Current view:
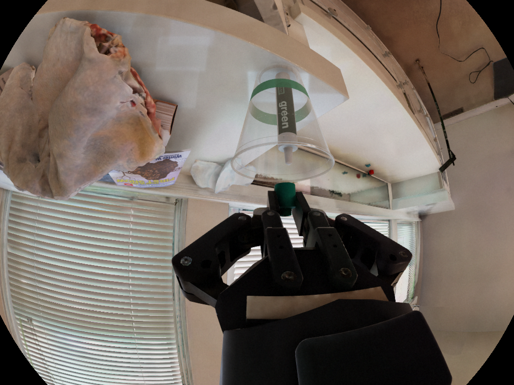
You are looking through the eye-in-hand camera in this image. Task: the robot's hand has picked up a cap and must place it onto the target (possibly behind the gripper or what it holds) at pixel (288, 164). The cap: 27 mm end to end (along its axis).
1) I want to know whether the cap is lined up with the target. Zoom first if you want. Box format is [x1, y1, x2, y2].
[230, 140, 330, 240]
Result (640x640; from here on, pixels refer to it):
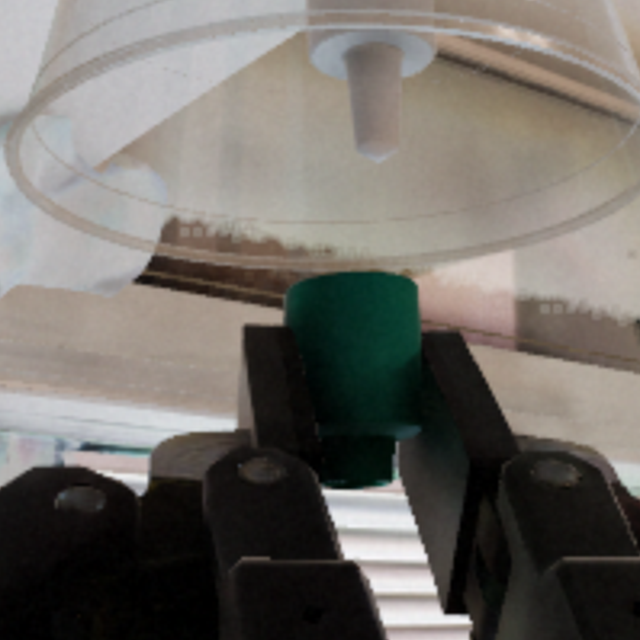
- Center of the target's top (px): [377, 158]
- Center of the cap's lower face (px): [350, 287]
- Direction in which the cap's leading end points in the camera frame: [0.02, -0.97, 0.25]
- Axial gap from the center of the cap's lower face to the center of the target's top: 16.2 mm
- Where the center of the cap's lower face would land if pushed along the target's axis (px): [347, 176]
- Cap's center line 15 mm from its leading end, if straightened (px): [353, 394]

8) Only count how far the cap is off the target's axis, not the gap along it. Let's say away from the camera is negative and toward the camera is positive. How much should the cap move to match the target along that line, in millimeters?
+6.5 mm

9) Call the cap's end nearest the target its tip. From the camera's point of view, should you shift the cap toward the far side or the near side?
The near side
